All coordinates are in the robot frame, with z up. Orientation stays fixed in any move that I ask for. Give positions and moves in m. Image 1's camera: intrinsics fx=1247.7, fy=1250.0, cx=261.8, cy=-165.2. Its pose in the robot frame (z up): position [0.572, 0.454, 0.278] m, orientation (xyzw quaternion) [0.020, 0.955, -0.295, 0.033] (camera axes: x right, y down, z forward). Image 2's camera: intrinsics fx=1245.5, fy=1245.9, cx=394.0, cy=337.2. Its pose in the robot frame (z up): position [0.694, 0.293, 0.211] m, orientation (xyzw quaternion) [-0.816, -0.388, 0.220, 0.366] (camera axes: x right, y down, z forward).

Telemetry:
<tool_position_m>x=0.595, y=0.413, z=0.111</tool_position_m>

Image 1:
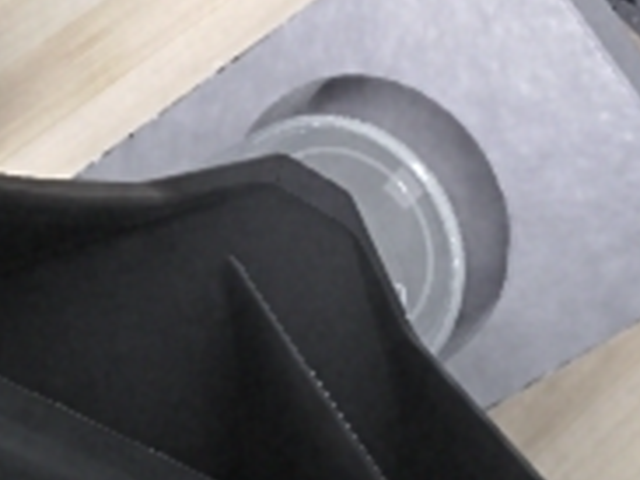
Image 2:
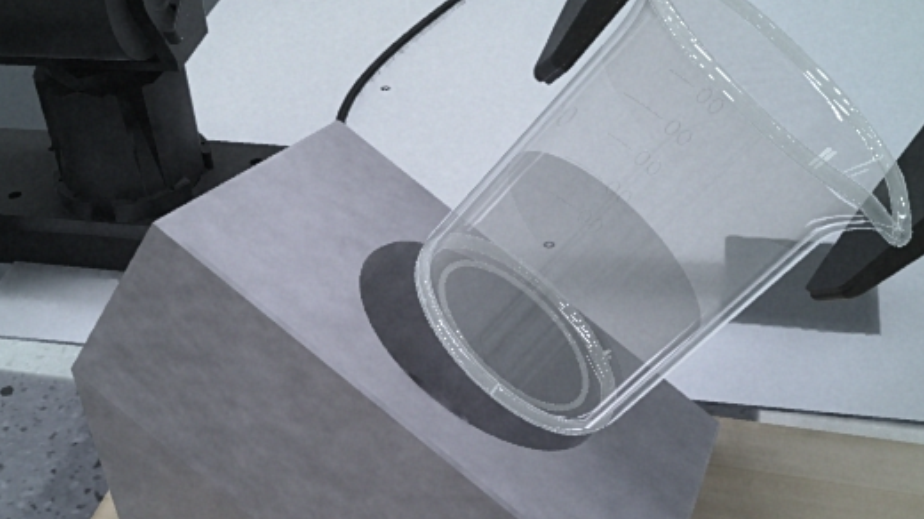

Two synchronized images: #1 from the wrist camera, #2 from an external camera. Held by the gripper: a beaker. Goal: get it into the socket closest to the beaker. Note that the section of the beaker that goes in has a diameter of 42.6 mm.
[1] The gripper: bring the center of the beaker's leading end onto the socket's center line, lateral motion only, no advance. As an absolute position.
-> x=0.593, y=0.411, z=0.113
